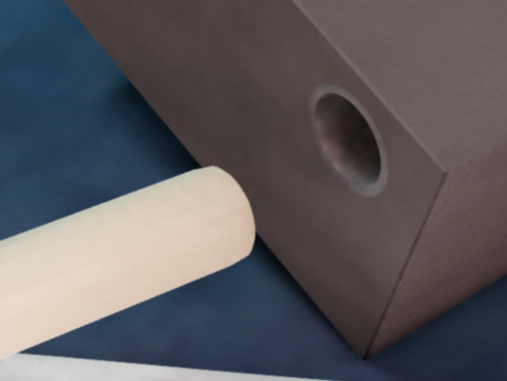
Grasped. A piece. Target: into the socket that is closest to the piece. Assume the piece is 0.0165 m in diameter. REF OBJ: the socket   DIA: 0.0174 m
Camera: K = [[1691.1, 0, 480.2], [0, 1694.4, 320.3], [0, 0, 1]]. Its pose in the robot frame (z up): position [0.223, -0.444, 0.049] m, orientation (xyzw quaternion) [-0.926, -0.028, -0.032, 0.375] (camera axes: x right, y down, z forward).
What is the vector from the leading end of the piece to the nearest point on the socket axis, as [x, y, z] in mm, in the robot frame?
[-0.2, 0.2, 1.9]
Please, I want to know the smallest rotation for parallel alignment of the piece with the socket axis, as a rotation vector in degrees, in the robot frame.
[2, -2, 5]
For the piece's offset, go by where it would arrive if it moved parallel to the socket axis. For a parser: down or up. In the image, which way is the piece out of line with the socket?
down
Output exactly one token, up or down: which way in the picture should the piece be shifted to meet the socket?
up
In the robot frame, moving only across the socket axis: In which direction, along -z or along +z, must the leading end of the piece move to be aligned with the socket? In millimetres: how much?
+z, 1.9 mm
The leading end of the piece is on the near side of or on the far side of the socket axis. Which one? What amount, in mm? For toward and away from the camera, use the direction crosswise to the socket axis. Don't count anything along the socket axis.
far side, 1.3 mm
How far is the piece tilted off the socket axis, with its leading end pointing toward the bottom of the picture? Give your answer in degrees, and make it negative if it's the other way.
+6
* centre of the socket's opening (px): [347, 140]
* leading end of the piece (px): [237, 208]
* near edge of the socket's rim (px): [370, 128]
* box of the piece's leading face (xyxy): [212, 164, 262, 250]
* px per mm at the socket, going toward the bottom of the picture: 5.9
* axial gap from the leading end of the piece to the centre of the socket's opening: 23.8 mm
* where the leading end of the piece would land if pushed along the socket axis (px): [347, 149]
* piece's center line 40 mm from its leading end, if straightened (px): [27, 318]
